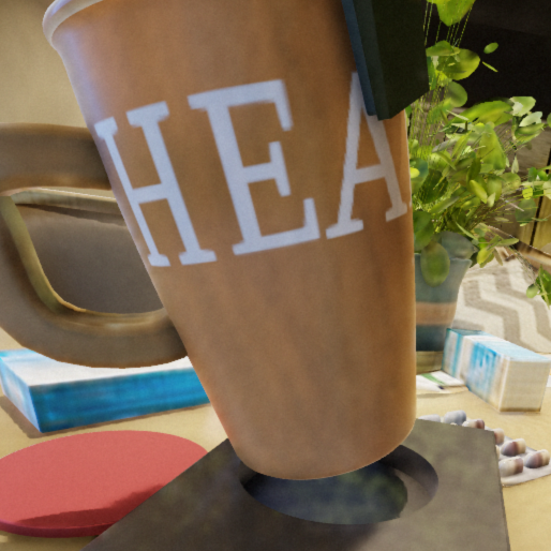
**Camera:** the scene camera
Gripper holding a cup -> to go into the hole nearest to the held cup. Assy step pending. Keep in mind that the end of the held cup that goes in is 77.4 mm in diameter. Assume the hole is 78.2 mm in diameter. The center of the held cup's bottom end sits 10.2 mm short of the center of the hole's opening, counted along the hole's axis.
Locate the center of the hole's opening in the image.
x=341, y=468
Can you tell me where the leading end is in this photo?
x=327, y=428
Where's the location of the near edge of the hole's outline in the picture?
x=339, y=524
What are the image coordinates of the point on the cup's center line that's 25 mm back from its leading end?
x=314, y=373
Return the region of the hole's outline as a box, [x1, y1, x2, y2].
[237, 430, 438, 524]
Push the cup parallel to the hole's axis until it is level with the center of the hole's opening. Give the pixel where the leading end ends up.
x=326, y=450
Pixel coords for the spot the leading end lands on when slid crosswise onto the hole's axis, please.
x=343, y=445
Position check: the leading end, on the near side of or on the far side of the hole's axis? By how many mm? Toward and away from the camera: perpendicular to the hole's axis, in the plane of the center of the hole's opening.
16.5 mm to the far side
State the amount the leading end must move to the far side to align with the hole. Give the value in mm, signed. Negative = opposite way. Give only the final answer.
-16.5
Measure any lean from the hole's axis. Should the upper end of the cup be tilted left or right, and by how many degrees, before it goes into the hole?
Right, 14 degrees
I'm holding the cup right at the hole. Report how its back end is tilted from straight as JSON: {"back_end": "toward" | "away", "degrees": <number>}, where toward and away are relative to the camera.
{"back_end": "toward", "degrees": 8}
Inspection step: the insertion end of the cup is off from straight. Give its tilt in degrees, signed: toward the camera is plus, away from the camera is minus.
-8°
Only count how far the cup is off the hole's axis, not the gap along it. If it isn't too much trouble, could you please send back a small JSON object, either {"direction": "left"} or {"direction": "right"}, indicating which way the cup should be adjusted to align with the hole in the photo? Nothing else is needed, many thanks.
{"direction": "right"}
